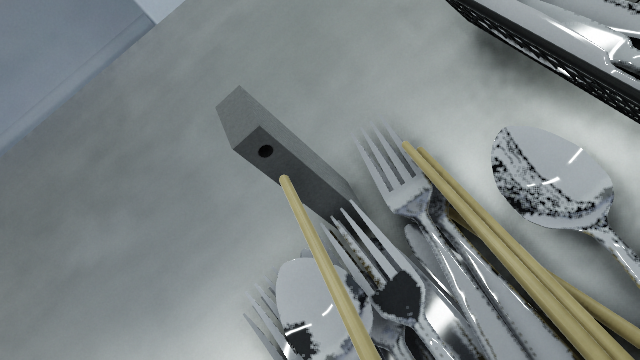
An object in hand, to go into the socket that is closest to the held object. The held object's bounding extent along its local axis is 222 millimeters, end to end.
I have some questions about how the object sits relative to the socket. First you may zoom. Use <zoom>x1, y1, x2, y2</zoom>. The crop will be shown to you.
<zoom>220, 120, 330, 230</zoom>
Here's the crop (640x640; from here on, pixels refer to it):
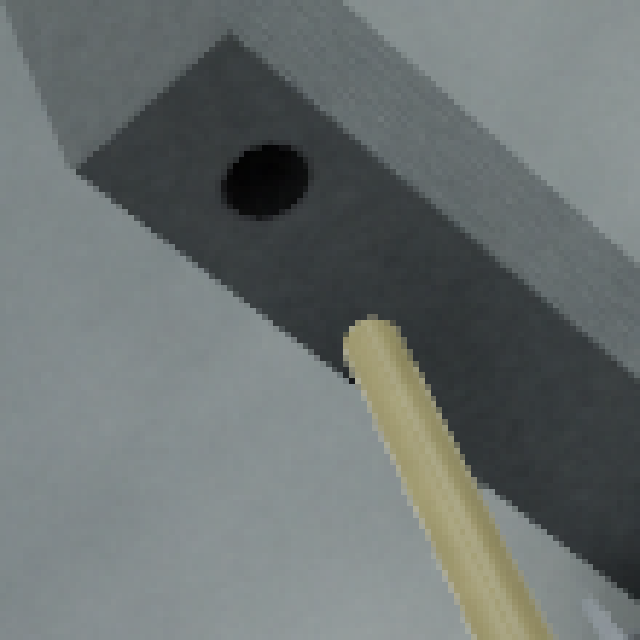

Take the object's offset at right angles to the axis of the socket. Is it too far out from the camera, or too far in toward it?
Too far out from the camera, 6 mm.

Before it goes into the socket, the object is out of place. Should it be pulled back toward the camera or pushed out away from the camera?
Pulled back

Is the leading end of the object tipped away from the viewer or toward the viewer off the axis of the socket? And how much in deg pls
6° toward

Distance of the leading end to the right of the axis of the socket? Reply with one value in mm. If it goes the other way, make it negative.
2
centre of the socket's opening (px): (266, 182)
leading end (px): (365, 332)
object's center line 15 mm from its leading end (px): (440, 488)
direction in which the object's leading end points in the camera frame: [-0.37, -0.68, 0.64]
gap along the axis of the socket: 12 mm
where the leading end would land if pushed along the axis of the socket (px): (315, 228)
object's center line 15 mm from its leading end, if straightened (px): (434, 472)
